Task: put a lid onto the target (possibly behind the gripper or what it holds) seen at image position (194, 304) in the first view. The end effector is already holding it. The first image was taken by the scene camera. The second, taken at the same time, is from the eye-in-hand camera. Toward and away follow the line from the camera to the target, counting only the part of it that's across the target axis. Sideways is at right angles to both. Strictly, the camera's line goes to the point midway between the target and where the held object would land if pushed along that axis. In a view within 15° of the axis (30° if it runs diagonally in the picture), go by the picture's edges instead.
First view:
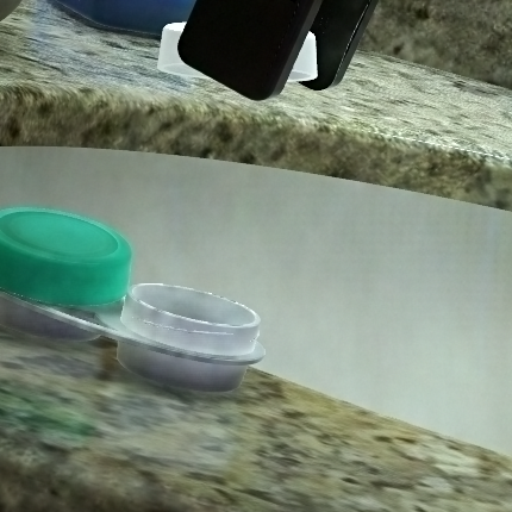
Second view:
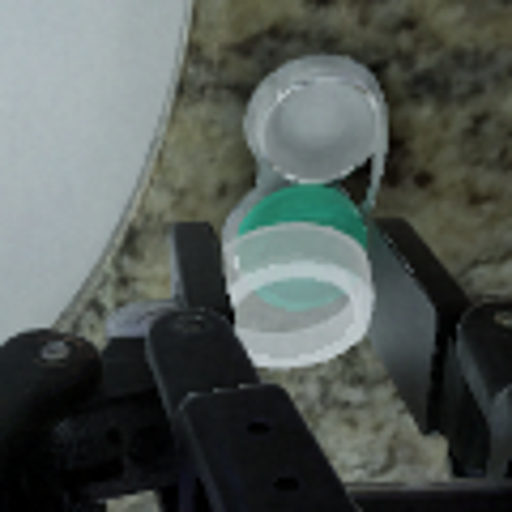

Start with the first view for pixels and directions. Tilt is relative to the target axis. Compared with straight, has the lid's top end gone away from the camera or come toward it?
Away

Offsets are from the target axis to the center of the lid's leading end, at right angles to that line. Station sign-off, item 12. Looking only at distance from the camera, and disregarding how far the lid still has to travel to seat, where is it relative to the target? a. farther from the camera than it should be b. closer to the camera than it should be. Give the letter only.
a

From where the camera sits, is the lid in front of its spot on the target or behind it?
behind

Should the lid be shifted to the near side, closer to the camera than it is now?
Yes

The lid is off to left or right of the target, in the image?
Left

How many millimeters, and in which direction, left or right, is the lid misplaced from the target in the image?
2.1 mm, left

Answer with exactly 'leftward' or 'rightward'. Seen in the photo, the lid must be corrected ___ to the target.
rightward

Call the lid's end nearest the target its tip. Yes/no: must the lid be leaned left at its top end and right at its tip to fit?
no
